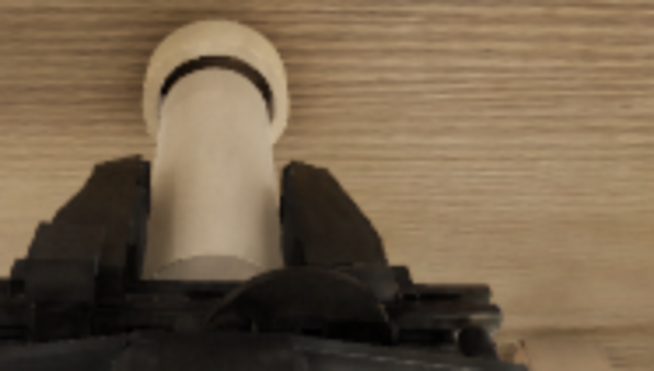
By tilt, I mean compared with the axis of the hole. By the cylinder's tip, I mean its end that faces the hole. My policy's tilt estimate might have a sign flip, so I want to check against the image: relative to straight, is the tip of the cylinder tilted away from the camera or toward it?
The tip is tilted away from the camera.
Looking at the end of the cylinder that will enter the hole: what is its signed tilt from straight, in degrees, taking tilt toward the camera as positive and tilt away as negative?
-5°
